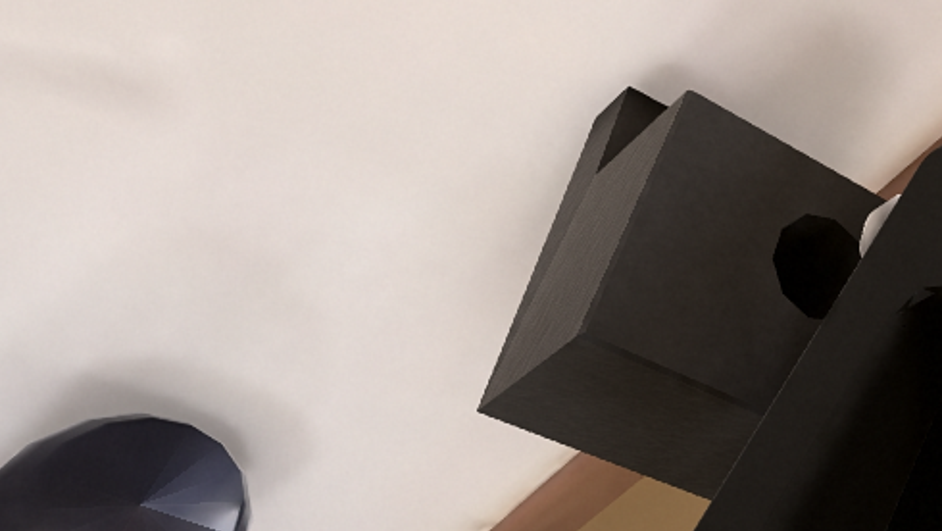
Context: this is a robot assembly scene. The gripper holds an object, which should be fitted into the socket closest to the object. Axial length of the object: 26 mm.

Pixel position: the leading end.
[878, 252]
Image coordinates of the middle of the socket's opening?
[822, 266]
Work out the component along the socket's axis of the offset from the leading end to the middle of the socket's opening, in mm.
16.1 mm
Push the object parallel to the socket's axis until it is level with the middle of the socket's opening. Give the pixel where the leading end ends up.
[776, 316]
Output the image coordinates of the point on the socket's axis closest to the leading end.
[921, 202]
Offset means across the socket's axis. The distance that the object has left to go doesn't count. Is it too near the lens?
Yes
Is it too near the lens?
Yes
